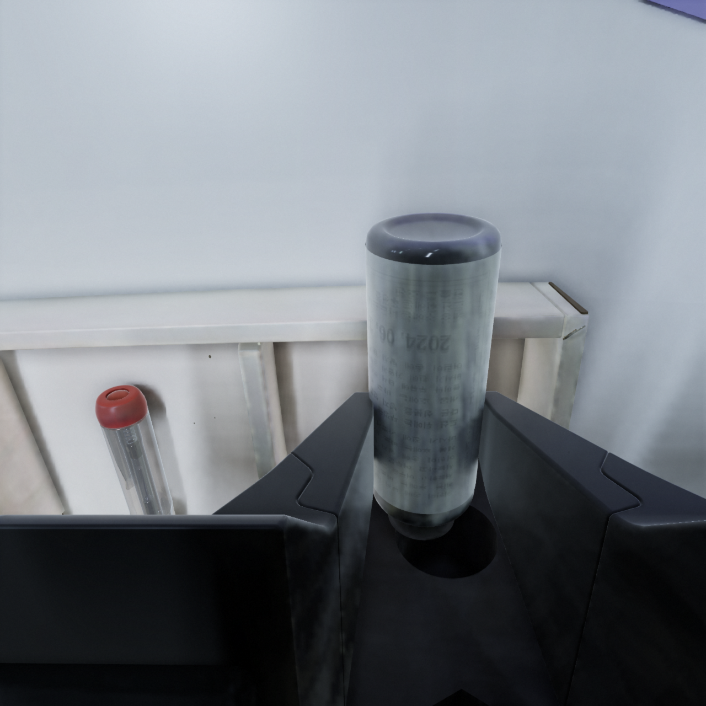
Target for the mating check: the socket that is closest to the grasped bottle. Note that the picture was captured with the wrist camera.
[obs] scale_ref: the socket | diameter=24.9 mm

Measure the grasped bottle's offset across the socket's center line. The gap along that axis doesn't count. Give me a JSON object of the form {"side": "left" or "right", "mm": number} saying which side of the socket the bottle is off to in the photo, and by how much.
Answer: {"side": "left", "mm": 6}
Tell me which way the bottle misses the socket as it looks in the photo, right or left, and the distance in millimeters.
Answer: Left, 6 millimeters
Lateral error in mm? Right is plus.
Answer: -6 mm
